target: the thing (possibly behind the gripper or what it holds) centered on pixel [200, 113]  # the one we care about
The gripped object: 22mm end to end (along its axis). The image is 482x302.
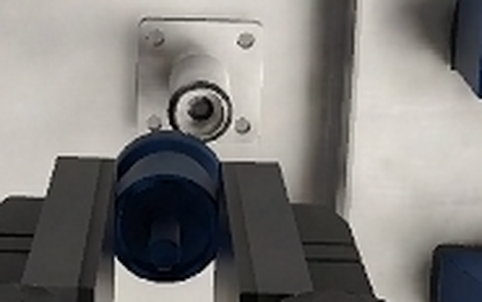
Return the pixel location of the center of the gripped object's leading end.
(167, 184)
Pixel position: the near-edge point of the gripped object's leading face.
(167, 128)
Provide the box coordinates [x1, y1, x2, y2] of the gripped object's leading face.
[109, 128, 225, 238]
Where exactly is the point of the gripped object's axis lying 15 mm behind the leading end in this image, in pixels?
(165, 231)
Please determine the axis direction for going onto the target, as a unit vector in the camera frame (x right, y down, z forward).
[0.00, -0.22, 0.98]
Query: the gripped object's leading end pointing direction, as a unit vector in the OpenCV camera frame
[0.00, -0.23, 0.97]
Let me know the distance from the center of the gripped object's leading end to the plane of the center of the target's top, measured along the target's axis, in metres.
0.0081
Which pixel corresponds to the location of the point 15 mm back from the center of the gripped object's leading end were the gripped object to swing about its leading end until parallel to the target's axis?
(165, 229)
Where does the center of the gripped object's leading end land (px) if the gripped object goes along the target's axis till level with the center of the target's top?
(168, 162)
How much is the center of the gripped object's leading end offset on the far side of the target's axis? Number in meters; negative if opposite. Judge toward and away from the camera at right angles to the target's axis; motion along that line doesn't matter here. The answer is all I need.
0.0067
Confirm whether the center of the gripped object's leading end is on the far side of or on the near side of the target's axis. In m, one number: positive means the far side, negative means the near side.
0.0067
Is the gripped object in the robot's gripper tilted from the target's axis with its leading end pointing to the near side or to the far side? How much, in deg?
1 degree to the near side
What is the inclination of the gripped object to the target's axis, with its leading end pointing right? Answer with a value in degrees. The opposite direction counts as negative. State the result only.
0
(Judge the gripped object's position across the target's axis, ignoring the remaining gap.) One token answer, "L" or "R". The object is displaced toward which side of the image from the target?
L
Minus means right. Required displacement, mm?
-4.1 mm
